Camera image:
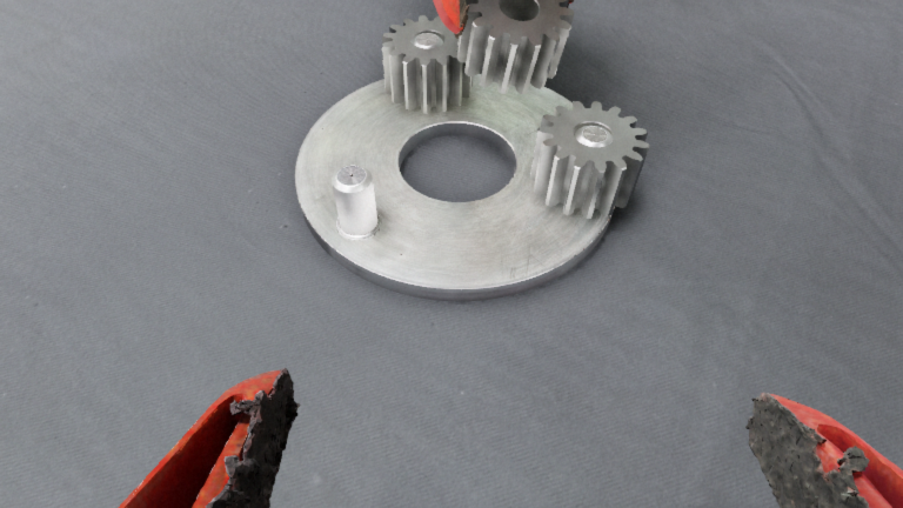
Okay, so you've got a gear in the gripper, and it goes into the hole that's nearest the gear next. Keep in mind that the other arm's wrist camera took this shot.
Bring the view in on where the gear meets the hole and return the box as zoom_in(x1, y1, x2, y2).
zoom_in(290, 0, 590, 300)
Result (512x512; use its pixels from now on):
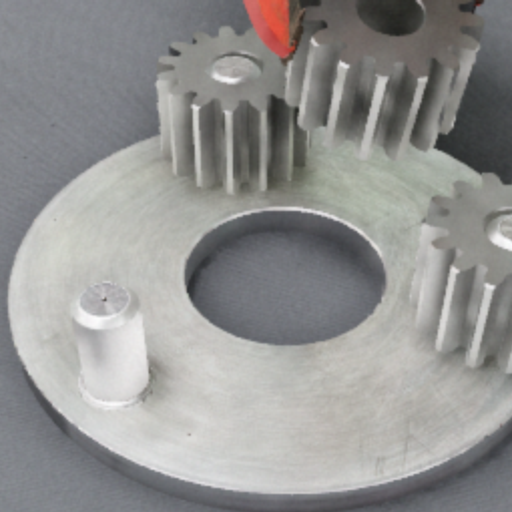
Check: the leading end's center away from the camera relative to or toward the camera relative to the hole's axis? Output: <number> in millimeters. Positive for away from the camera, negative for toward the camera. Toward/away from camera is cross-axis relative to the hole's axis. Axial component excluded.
+29.2
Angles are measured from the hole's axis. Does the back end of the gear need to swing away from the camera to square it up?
Yes
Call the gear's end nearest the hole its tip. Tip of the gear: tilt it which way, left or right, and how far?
5.8° to the right
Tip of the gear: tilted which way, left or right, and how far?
5.8° to the left
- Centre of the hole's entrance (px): (284, 272)
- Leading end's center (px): (370, 96)
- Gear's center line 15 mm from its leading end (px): (382, 47)
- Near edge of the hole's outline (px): (277, 344)
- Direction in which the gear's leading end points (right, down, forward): [-0.10, 0.46, 0.88]
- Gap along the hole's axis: 32.1 mm
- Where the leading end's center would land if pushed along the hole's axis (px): (360, 203)
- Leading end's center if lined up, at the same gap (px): (288, 164)
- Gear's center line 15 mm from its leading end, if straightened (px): (376, 39)
